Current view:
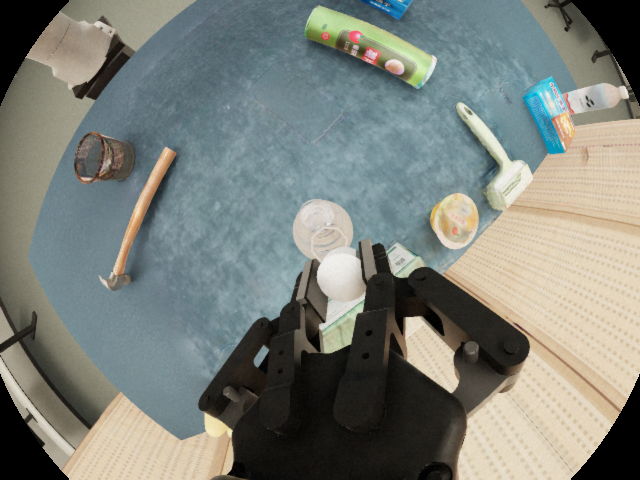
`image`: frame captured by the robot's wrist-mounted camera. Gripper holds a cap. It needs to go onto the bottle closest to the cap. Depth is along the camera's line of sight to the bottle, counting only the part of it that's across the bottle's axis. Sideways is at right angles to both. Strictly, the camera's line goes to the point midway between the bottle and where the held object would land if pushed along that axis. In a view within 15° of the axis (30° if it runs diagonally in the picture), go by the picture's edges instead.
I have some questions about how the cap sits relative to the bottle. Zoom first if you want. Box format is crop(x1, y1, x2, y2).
crop(270, 200, 400, 330)
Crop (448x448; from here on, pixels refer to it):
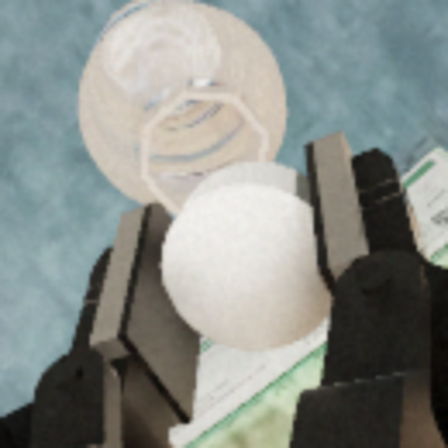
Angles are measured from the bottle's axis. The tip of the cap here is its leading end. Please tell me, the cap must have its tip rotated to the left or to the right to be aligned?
To the left.
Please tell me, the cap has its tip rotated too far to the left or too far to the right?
Too far to the right.
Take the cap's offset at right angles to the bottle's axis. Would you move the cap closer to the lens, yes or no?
Yes
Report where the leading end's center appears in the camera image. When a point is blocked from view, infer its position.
(259, 242)
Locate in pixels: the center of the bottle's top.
(204, 155)
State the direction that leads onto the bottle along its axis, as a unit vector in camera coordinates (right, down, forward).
[-0.05, -0.19, 0.98]
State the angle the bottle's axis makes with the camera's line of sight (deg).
13 degrees
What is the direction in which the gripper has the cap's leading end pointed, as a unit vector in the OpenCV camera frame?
[0.22, -0.25, 0.94]
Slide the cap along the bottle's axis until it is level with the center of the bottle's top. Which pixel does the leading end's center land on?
(253, 229)
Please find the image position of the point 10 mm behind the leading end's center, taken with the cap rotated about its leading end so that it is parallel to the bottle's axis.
(268, 260)
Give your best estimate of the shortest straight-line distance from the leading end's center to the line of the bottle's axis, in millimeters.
17.3 mm
